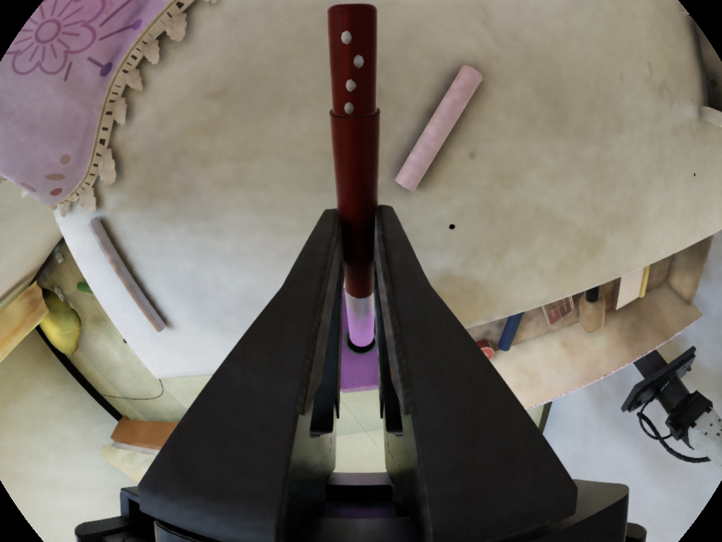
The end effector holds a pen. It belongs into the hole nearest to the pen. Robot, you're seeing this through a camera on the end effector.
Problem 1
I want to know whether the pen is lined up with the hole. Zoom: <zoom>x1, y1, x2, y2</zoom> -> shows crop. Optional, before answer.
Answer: <zoom>310, 270, 410, 370</zoom>
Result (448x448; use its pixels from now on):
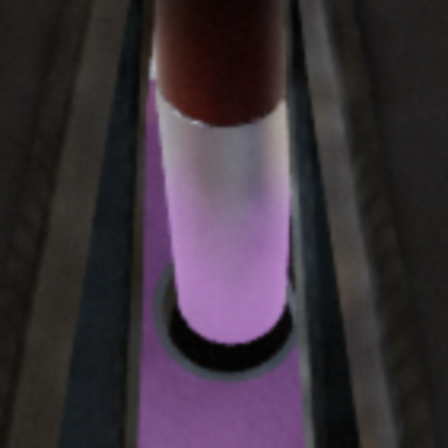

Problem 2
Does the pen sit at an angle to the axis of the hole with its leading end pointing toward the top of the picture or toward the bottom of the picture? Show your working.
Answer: Leading end at (232, 298)
30 mm back along its center line: (227, 145)
If it were straight, that would be at (224, 210)
The difference has a component of 67.7 px toward the top of the picture
At about 10.75 px/mm, that's 67.7 / 10.75 = 6.3 mm
Its rear end leans asin(6.3 / 30) = 12° that way, so its leading end points toward the bottom of the picture
Answer: down

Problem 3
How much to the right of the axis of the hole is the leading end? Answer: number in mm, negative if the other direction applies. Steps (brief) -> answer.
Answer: Leading end at (232, 298), hole at (229, 307)
Gap along the axis ≈ 5.1 mm
Pushed straight in, it lands at (233, 309)
Its miss has a component of 3.7 px right
Scale that way ≈ 8.97 px/mm
Offset = 3.7 / 8.97 = 0.4 mm
Answer: 0.4
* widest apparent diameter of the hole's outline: 134 px
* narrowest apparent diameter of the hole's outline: 127 px
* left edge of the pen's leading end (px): (178, 298)
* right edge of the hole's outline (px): (296, 307)
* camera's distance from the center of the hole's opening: 14.6 cm
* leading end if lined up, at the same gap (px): (228, 296)
